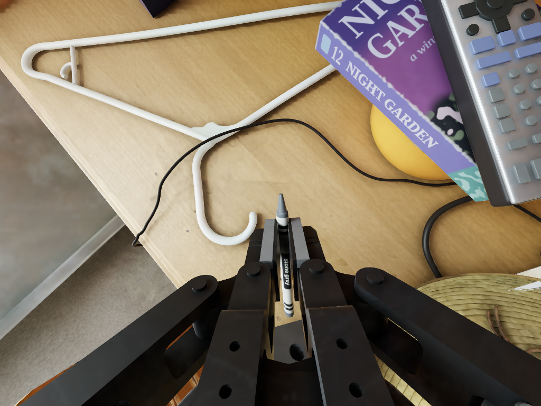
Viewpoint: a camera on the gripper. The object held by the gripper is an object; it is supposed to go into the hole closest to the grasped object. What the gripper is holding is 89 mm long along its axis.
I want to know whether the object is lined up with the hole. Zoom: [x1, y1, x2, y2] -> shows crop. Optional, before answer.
[240, 250, 370, 380]
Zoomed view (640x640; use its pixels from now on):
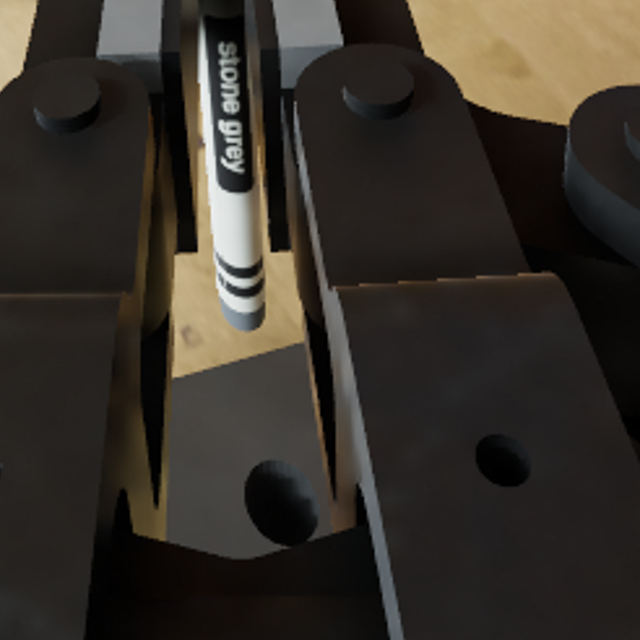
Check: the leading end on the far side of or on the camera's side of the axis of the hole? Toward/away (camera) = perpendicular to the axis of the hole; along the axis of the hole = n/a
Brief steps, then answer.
Leading end at [242, 310], hole at [281, 501]
Gap along the axis ≈ 24.7 mm
Pushed straight in, it lands at [252, 439]
Its miss has a component of 63.2 px away from the camera
Scale that way ≈ 6.81 px/mm
Offset = 63.2 / 6.81 = 9.3 mm
Final answer: far side
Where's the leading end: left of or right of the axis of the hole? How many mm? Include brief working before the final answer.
Leading end at [242, 310], hole at [281, 501]
Gap along the axis ≈ 24.7 mm
Pushed straight in, it lands at [252, 439]
Its miss has a component of 24.8 px left
Scale that way ≈ 7.17 px/mm
Offset = 24.8 / 7.17 = 3.5 mm
Final answer: 3.5 mm left
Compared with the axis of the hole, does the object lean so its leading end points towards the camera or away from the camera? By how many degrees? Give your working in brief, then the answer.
If it were straight, the object would be seen about 42° from end-on
It's seen about 36° from end-on
Its rear end leans 42 - 36 = 6° towards the camera, so its leading end points away from the camera
Final answer: 6° away
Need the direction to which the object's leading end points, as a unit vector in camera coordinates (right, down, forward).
[0.09, 0.88, 0.47]
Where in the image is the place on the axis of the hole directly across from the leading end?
[273, 368]
